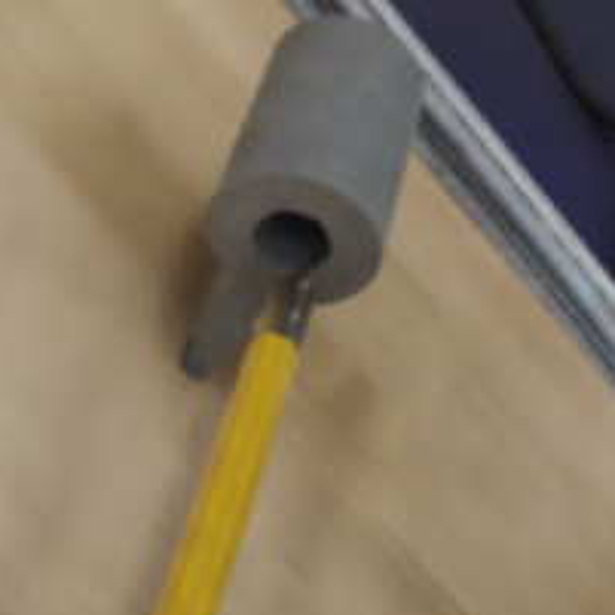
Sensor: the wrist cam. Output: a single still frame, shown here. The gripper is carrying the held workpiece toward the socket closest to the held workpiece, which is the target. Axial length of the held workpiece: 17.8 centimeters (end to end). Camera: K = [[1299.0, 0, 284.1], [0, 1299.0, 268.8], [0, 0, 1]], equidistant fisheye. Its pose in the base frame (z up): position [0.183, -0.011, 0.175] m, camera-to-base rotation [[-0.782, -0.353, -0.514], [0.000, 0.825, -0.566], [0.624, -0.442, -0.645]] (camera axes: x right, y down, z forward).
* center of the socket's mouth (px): (292, 241)
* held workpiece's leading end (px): (297, 284)
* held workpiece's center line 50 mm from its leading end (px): (212, 535)
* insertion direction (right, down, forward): [0.23, -0.69, 0.69]
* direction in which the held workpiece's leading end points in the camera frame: [0.23, -0.67, 0.71]
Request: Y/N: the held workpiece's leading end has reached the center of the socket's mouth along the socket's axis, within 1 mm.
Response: no
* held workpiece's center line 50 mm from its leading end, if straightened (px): (215, 540)
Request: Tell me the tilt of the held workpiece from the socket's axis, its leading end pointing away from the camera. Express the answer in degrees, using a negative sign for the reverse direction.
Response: 1.2
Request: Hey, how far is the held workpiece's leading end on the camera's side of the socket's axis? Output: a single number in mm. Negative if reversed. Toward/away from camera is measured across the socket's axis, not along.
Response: -2
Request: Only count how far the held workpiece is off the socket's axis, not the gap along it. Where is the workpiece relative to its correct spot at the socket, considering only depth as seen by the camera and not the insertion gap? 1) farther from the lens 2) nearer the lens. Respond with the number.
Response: 1
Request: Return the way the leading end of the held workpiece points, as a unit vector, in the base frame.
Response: [-0.31, -0.95, -0.01]
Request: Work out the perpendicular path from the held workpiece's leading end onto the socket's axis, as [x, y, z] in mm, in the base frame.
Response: [3.3, -1.0, 0.8]
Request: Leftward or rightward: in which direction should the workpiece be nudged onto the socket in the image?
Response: Leftward
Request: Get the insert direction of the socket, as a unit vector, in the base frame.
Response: [-0.29, -0.96, 0.00]
